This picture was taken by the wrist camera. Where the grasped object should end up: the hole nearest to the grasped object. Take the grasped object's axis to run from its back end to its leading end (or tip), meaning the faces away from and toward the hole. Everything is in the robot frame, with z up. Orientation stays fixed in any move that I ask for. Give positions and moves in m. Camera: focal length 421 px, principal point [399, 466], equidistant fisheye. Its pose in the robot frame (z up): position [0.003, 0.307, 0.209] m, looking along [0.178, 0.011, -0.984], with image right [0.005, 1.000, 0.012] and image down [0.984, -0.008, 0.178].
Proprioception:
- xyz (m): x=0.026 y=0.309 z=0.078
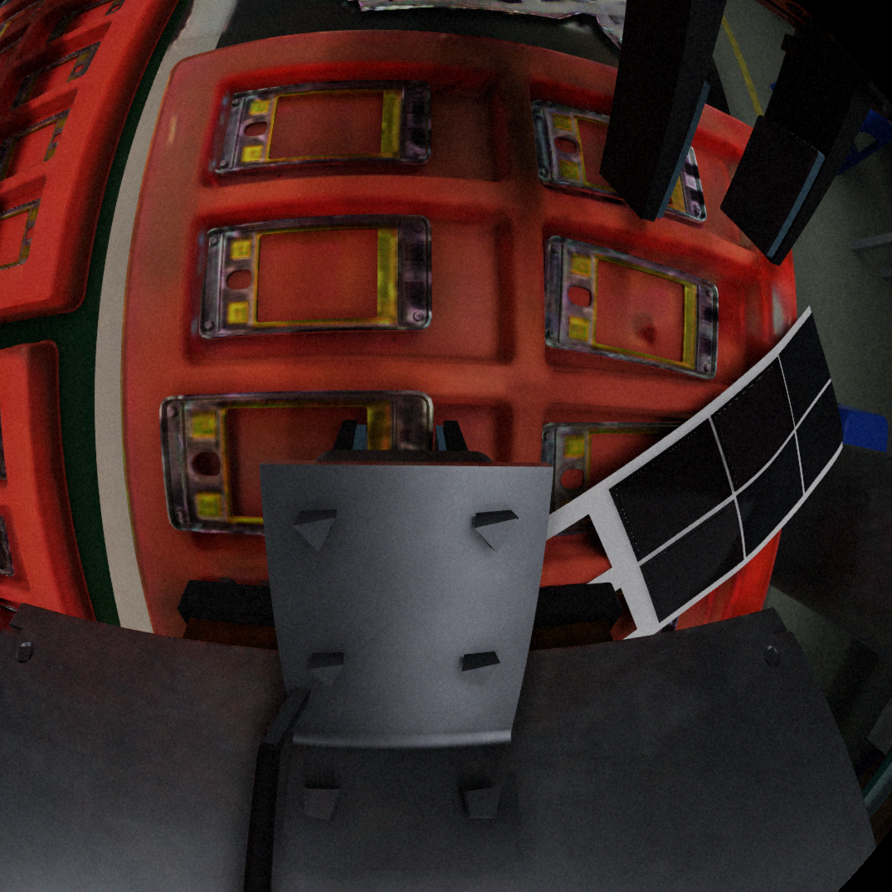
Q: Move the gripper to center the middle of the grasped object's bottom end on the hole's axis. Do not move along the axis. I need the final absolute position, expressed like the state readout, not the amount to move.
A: x=0.035 y=0.325 z=0.078

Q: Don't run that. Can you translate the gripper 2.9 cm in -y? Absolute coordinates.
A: x=0.026 y=0.280 z=0.078
